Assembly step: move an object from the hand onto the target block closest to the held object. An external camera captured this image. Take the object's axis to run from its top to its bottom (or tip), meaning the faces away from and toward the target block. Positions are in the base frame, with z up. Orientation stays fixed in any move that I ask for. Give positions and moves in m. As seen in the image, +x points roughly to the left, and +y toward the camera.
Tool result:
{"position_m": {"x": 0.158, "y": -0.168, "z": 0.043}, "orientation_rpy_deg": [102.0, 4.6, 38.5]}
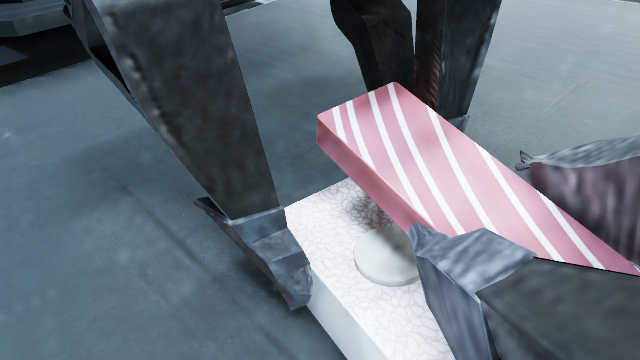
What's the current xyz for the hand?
{"x": 0.158, "y": -0.168, "z": 0.043}
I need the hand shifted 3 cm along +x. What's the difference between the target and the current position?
{"x": 0.030, "y": 0.000, "z": 0.000}
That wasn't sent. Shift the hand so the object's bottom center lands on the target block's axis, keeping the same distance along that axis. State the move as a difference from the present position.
{"x": 0.015, "y": -0.003, "z": 0.000}
